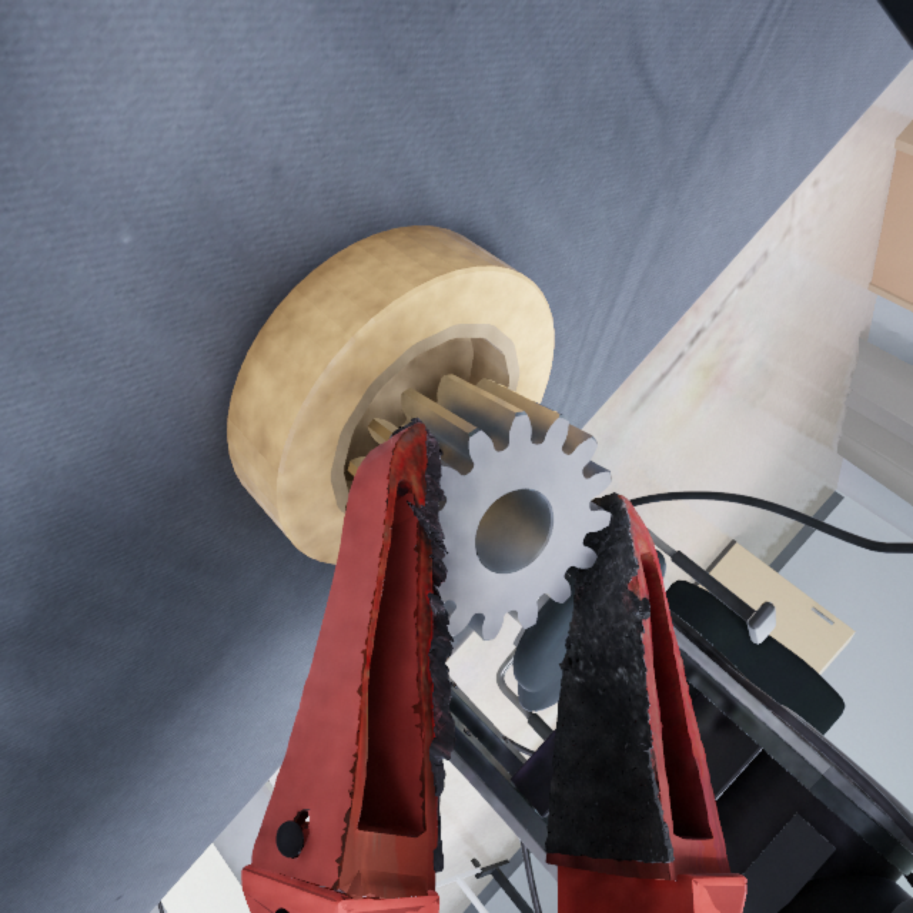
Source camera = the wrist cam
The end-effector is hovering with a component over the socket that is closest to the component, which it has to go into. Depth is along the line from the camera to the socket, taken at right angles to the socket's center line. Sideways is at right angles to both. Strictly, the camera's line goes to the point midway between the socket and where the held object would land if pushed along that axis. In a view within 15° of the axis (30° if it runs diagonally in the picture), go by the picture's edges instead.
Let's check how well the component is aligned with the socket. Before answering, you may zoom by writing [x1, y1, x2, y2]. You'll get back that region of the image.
[180, 190, 650, 660]
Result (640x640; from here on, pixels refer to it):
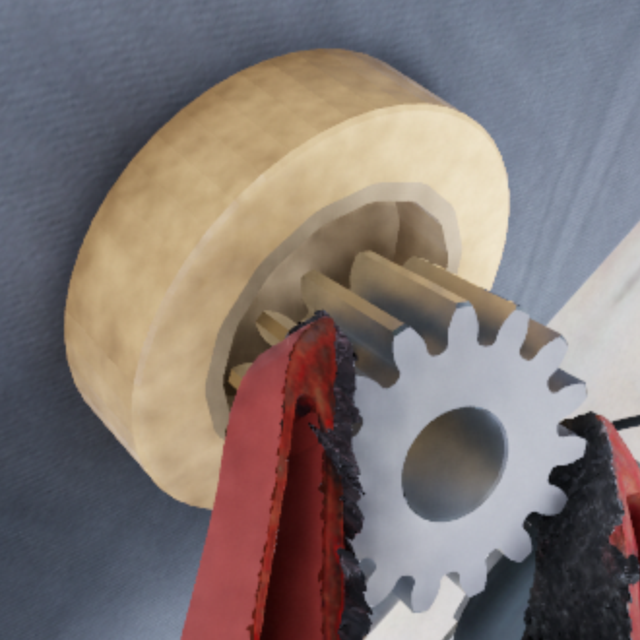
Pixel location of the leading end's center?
[361, 393]
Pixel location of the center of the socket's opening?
[342, 326]
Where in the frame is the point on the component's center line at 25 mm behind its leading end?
[455, 464]
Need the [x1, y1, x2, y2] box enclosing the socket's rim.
[224, 201, 446, 440]
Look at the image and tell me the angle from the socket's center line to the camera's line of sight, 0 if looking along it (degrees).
56.9°
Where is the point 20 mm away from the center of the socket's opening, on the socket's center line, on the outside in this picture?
[431, 404]
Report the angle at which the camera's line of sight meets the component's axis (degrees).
35.8°
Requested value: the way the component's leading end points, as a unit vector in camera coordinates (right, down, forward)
[-0.48, -0.33, 0.81]
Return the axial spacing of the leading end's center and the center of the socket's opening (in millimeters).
11.7 mm
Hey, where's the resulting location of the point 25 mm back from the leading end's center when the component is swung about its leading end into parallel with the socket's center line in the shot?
[483, 503]
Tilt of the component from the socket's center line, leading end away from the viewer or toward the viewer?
away
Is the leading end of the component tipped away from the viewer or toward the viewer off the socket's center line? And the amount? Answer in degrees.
away, 24.4°
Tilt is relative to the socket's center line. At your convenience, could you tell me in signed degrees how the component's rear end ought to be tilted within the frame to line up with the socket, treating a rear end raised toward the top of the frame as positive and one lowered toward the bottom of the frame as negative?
-3.4°
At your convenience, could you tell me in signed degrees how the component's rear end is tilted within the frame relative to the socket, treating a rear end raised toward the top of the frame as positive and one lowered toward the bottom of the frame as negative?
+3.4°
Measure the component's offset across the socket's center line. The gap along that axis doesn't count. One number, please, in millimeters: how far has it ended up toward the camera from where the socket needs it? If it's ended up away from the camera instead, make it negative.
+2.5 mm
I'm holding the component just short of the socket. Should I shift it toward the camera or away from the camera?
I should shift it away from the camera.
